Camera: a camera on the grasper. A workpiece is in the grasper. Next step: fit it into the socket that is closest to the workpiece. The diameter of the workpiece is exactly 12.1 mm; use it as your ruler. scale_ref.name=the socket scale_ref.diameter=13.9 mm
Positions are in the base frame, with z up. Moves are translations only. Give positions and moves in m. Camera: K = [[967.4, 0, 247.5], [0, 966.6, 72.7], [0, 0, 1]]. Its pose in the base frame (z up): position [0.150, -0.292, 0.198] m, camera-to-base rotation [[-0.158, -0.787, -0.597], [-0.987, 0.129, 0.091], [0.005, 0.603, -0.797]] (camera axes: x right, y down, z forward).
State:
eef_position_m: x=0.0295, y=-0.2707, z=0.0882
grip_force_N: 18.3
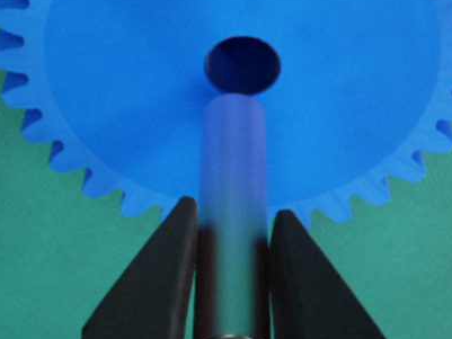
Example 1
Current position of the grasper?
x=0.0295, y=-0.2707, z=0.0882

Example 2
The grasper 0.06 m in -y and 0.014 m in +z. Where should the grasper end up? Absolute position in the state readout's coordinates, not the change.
x=0.0295, y=-0.3307, z=0.1022

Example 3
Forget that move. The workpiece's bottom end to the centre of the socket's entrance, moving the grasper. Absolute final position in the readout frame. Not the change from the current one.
x=0.0355, y=-0.2734, z=0.0814
